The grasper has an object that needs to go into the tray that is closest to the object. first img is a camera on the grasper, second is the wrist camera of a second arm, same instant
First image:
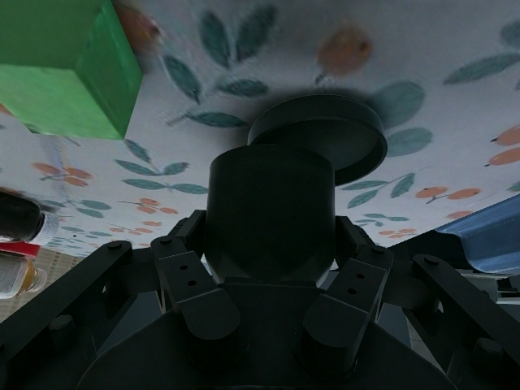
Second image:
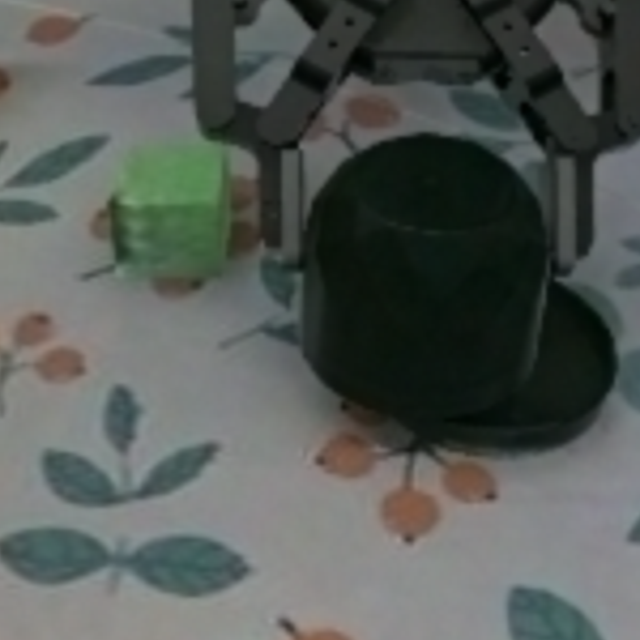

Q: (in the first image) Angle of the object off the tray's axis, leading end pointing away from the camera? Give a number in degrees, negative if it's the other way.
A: -2
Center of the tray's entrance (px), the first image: [313, 161]
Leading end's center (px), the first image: [271, 177]
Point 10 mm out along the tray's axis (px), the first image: [313, 176]
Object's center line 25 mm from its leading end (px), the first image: [270, 215]
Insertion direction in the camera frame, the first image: [0.04, -0.92, 0.39]
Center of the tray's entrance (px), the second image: [492, 342]
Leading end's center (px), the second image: [418, 332]
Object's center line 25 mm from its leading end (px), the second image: [424, 280]
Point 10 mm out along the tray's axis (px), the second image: [496, 321]
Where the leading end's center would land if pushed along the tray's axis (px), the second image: [416, 351]
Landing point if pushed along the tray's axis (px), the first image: [271, 164]

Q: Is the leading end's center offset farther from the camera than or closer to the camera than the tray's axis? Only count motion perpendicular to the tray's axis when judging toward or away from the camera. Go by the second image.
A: Closer

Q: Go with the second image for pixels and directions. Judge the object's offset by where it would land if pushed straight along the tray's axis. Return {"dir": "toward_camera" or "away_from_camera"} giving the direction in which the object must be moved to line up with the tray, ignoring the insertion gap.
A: {"dir": "away_from_camera"}
